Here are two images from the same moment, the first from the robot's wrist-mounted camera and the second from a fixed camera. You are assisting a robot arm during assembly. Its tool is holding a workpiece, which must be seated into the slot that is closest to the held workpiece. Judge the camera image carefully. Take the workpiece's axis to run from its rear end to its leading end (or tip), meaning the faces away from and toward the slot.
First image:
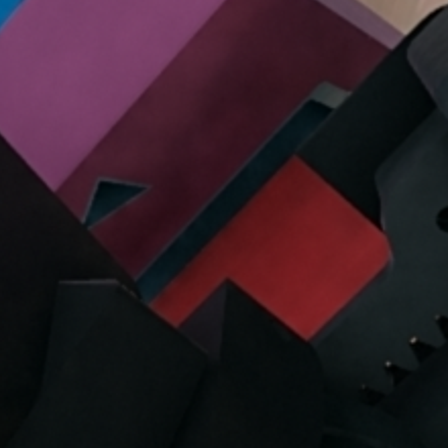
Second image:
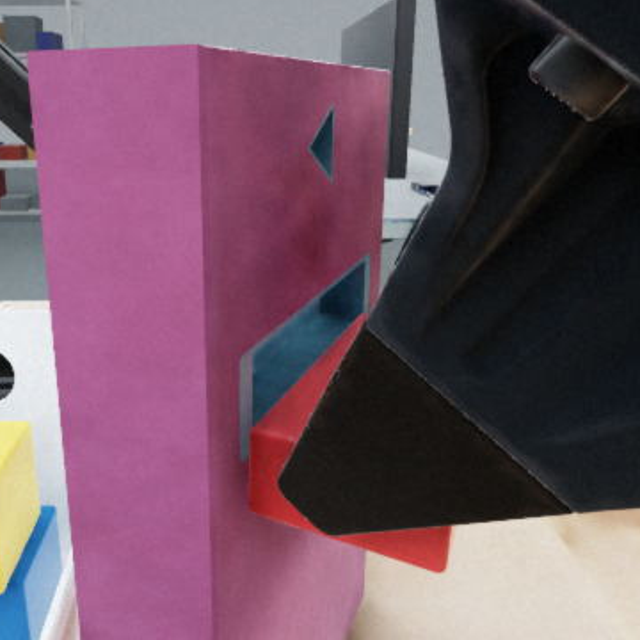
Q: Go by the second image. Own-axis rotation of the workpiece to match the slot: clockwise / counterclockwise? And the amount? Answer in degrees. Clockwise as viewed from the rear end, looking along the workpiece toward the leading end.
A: 1 degree counterclockwise
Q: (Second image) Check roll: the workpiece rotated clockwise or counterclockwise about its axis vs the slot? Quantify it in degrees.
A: 1 degree clockwise
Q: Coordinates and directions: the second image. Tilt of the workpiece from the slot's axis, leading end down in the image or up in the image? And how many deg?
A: 1 degree up
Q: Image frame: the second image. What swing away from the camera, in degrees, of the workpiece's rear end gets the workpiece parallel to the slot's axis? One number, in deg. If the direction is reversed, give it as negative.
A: -1
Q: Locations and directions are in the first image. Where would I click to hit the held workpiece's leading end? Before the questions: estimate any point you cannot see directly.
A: (236, 231)
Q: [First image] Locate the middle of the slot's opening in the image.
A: (221, 214)
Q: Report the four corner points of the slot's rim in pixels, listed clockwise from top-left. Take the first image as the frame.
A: (309, 98), (341, 111), (145, 315), (101, 317)
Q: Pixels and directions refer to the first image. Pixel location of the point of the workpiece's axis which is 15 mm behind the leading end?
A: (279, 284)
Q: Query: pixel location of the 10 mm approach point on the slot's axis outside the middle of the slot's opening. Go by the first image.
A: (250, 252)
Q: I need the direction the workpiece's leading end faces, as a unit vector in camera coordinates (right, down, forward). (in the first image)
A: [-0.61, -0.70, 0.37]
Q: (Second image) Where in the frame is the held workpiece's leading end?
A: (314, 392)
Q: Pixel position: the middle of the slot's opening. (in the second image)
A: (320, 333)
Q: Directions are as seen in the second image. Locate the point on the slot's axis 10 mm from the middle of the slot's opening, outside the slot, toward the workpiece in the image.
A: (369, 342)
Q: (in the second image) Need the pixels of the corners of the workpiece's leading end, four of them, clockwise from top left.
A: (360, 311), (356, 369), (245, 514), (246, 429)
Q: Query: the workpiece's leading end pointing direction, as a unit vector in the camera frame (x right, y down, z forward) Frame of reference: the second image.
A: [-0.90, -0.12, 0.41]
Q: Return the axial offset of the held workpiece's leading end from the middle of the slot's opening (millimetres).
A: 0.3
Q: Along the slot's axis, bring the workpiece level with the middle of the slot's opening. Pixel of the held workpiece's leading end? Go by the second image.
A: (312, 391)
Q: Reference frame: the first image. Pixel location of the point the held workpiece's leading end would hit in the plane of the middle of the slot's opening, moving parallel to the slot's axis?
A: (235, 230)
